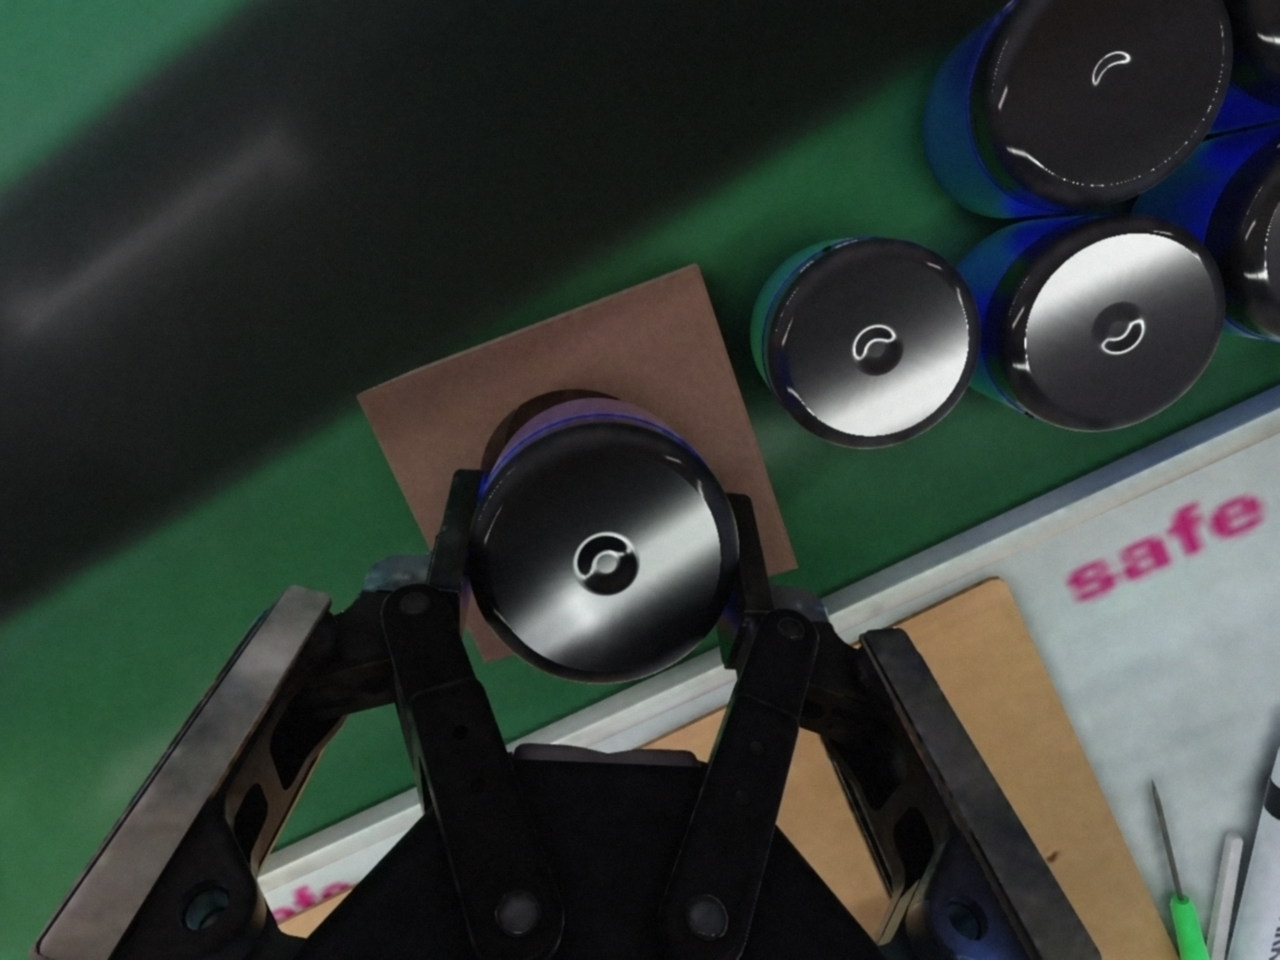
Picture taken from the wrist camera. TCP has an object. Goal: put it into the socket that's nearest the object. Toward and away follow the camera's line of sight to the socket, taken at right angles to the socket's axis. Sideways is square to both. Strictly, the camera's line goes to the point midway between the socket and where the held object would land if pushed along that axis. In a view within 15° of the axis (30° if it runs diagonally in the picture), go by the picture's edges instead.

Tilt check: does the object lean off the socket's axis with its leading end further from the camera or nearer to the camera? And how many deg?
Further, 8 deg

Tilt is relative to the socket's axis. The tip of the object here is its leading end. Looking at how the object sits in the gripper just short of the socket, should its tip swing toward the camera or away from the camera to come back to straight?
Its tip should swing 8° toward the camera.

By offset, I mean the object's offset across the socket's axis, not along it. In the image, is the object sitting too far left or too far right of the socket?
Right

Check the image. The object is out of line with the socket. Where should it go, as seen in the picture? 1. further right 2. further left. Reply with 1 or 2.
2

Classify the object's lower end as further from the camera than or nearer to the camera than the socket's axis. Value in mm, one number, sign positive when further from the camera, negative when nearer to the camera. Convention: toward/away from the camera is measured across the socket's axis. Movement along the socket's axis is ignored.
-3

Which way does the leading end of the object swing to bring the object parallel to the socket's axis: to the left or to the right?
Right

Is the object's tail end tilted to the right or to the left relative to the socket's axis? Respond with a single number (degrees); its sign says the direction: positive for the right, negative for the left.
6

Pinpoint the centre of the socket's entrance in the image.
(578, 488)

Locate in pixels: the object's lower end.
(596, 503)

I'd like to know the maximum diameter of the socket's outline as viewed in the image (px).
200 px

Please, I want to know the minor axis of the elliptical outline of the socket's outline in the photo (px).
187 px

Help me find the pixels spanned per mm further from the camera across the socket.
3.1

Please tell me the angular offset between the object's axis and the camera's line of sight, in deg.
14 deg

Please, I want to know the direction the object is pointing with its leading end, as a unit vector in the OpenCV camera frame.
[-0.10, -0.21, 0.97]

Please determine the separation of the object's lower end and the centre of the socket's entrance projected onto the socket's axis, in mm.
15 mm

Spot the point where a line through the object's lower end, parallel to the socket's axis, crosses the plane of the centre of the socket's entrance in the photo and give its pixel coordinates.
(601, 486)
